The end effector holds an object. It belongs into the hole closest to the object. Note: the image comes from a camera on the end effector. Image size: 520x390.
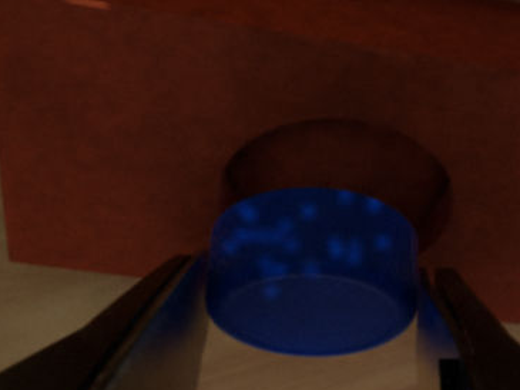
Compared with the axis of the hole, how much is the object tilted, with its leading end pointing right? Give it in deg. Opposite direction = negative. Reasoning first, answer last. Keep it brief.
Leading end at (314, 243)
10 mm back along its center line: (312, 304)
If it were straight, that would be at (311, 298)
The difference has a component of 1.2 px right
At about 7.11 px/mm, that's 1.2 / 7.11 = 0.2 mm
Its back end leans asin(0.2 / 10) = 1° that way, so its leading end points left
Answer: -1
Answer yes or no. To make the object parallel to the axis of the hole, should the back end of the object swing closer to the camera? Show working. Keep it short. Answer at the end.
Leading end at (314, 243)
10 mm back along its center line: (312, 304)
If it were straight, that would be at (311, 298)
The difference has a component of 6.4 px farther from the camera
At about 4.19 px/mm, that's 6.4 / 4.19 = 1.5 mm
Its back end leans asin(1.5 / 10) = 9° that way, so its leading end points closer to the camera
Answer: Yes
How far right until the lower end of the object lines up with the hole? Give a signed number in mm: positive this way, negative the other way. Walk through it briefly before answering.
Leading end at (314, 243), hole at (336, 203)
Gap along the axis ≈ 8.3 mm
Pushed straight in, it lands at (317, 201)
Its miss has a component of 18.8 px left
Scale that way ≈ 6.52 px/mm
Offset = 18.8 / 6.52 = 2.9 mm
Answer: +2.9
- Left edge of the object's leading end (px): (210, 239)
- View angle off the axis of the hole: 48 degrees
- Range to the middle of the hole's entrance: 15.1 cm
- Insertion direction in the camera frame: [0.00, -0.72, 0.70]
